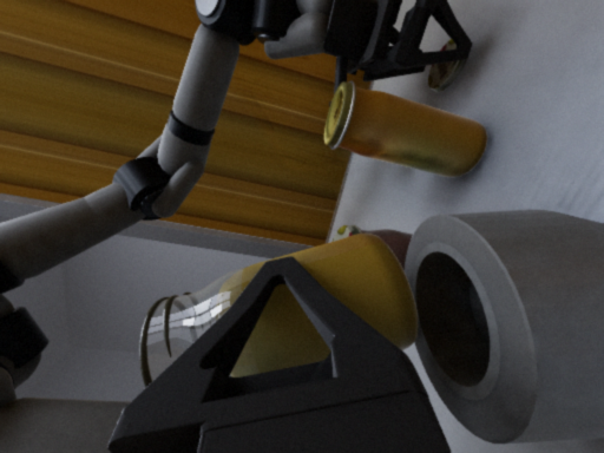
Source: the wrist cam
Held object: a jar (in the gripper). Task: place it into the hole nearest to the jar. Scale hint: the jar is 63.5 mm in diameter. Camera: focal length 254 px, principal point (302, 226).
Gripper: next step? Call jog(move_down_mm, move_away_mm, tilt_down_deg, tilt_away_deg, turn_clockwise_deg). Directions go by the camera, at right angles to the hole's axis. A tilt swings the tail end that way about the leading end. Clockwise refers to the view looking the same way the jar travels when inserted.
jog(16.5, -3.8, -12, -1, 0)

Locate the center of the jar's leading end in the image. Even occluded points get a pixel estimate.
(390, 284)

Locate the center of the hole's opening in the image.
(443, 313)

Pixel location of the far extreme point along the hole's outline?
(417, 312)

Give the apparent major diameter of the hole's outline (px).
140 px

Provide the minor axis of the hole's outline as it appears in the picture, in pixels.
65 px

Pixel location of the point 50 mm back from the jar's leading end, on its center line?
(303, 310)

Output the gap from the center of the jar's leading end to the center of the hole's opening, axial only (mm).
24 mm

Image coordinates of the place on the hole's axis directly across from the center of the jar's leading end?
(398, 316)

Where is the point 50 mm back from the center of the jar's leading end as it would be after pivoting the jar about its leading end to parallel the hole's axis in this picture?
(300, 290)
